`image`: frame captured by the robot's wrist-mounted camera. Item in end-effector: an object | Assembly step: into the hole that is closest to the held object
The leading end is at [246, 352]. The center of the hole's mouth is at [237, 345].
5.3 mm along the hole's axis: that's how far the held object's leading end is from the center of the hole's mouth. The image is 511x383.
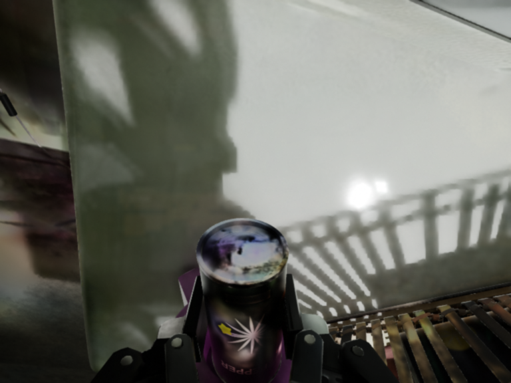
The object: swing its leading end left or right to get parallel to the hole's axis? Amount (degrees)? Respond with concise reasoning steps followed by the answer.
Leading end at [246, 352]
50 mm back along its center line: [244, 300]
If it were straight, that would be at [246, 306]
The difference has a component of 1.7 px left
At about 1.93 px/mm, that's 1.7 / 1.93 = 0.9 mm
Its tail end leans asin(0.9 / 50) = 1° that way, so its leading end points right
Answer: Left, 1°
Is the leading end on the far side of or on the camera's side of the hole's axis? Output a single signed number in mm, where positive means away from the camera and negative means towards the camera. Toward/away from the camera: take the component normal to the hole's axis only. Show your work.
Leading end at [246, 352], hole at [237, 345]
Gap along the axis ≈ 5.3 mm
Pushed straight in, it lands at [246, 356]
Its miss has a component of 11.6 px towards the camera
Scale that way ≈ 1.61 px/mm
Offset = 11.6 / 1.61 = 7.2 mm
Answer: -7.2
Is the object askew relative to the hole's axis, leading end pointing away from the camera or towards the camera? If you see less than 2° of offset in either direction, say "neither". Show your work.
If it were straight, the object would be seen about 25° from end-on
It's seen about 29° from end-on
Its tail end leans 29 - 25 = 4° away from the camera, so its leading end points towards the camera
Answer: Towards
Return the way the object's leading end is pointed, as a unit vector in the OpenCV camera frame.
[0.01, 0.83, 0.55]
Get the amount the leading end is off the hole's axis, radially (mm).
9.3 mm
